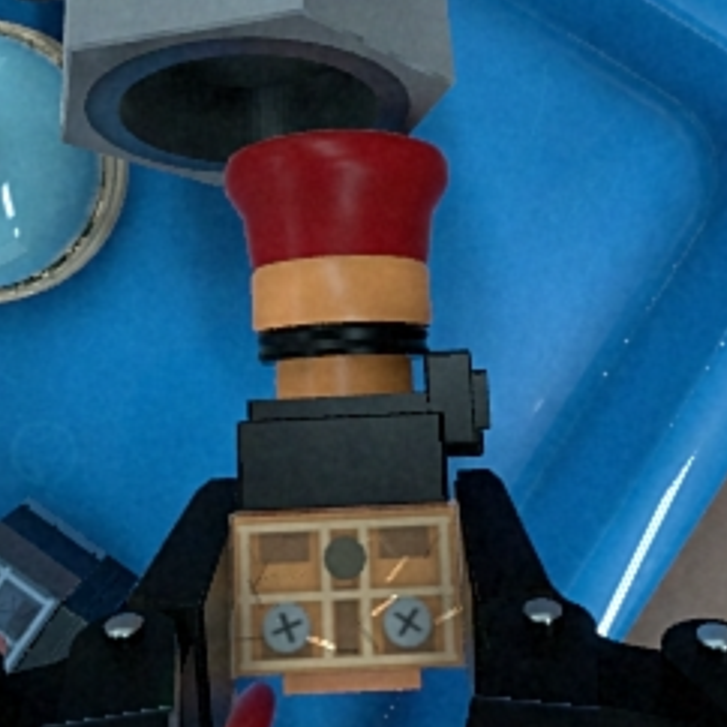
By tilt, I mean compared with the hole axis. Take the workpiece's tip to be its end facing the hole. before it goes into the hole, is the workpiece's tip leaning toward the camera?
yes

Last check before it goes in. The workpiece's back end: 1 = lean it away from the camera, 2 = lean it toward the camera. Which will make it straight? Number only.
2

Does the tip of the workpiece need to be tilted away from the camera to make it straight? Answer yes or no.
yes

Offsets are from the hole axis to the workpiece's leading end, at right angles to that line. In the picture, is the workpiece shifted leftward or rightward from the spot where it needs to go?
It's shifted rightward.

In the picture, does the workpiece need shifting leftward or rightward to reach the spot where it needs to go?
It needs shifting leftward.

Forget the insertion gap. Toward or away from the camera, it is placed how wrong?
Too far away from the camera
